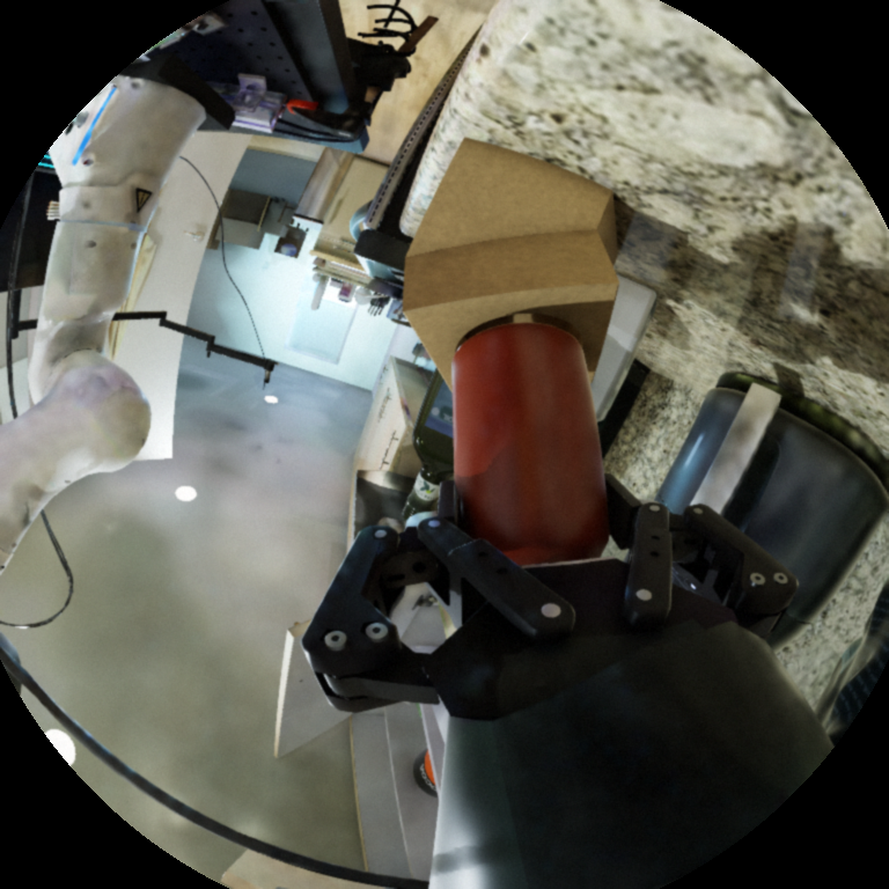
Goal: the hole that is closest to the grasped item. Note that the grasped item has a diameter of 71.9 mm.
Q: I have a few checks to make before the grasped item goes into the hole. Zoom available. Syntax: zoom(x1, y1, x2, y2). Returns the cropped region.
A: zoom(340, 250, 760, 670)
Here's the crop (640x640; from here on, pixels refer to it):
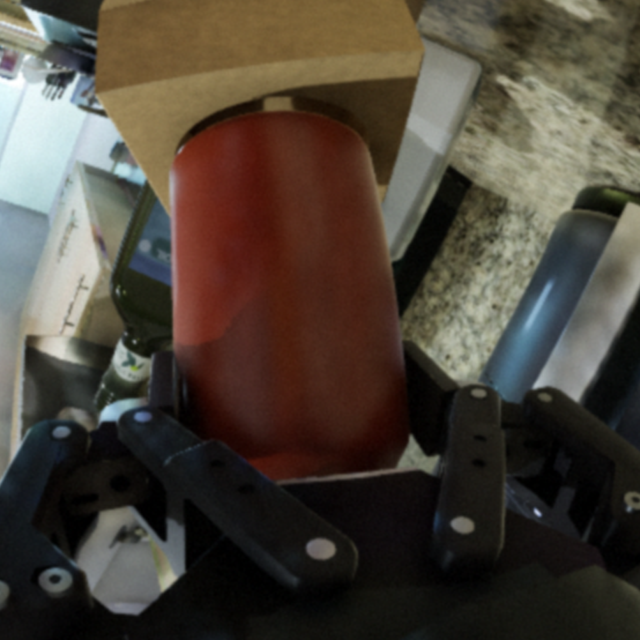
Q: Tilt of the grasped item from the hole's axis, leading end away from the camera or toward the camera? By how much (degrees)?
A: Away, 1 degree
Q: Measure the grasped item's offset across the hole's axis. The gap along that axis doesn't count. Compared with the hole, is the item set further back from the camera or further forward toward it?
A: Further forward
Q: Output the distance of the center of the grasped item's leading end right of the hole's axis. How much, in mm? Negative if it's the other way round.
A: -1.6
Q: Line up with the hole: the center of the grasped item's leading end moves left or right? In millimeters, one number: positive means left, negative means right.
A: -1.6
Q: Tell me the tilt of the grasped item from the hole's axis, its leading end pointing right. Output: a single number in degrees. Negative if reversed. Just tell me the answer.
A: 0
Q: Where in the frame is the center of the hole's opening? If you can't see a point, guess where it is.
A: [273, 156]
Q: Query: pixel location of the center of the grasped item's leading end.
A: [269, 164]
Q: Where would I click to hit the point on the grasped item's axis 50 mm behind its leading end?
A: [283, 298]
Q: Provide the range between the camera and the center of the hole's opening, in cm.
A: 19.5 cm
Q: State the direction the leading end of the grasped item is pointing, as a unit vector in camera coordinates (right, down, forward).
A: [-0.02, -0.96, 0.29]
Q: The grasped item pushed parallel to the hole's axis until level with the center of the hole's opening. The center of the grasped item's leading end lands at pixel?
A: [267, 150]
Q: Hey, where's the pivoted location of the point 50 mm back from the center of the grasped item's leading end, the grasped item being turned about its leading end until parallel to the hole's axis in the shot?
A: [285, 299]
